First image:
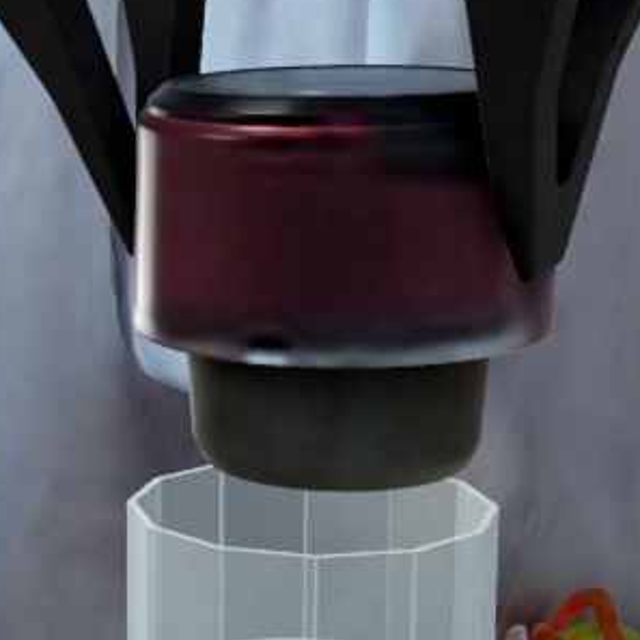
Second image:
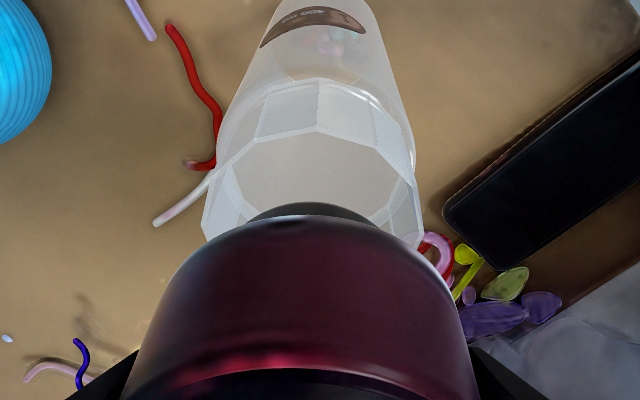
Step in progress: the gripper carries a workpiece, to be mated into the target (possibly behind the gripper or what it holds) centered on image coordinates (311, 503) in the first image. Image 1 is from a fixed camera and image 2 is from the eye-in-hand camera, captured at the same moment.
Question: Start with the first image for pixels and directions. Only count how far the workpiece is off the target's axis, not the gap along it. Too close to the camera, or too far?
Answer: Too far.
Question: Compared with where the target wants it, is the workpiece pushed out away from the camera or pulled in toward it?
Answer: Pushed out
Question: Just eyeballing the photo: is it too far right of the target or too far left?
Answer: It's too far right.
